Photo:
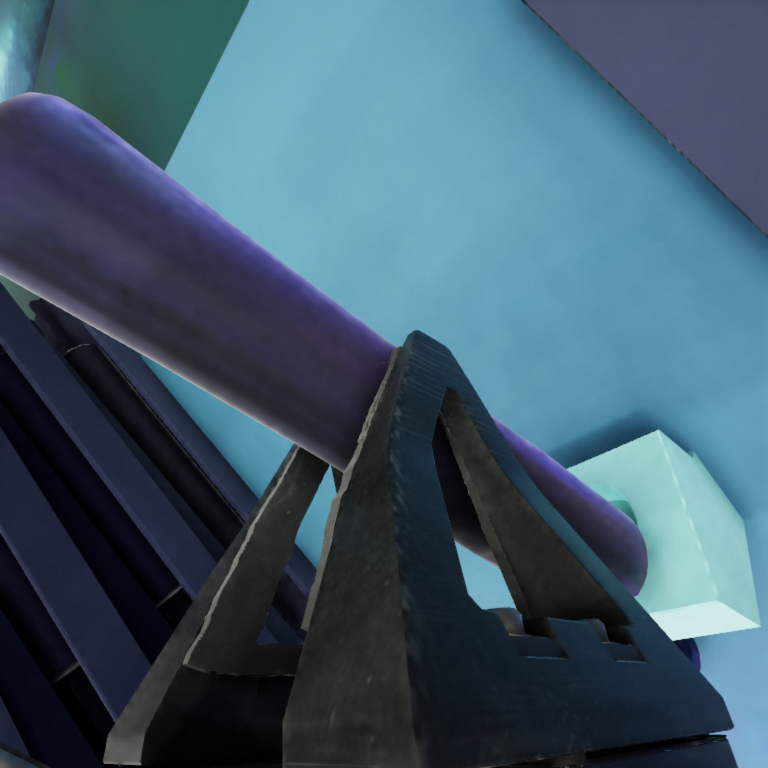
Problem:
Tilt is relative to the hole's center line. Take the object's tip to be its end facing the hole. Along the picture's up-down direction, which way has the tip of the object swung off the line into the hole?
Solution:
Downward

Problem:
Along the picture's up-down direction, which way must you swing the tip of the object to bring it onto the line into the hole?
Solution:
Upward

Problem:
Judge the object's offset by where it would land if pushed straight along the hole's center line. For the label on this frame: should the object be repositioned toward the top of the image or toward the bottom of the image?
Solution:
Top

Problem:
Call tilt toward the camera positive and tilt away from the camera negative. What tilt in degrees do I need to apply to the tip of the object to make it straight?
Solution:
-3°

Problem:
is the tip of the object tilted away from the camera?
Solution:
no

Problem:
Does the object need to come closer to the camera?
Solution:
No.

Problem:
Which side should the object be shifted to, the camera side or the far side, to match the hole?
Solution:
The far side, 11.8 mm.

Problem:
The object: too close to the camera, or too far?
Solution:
Too close
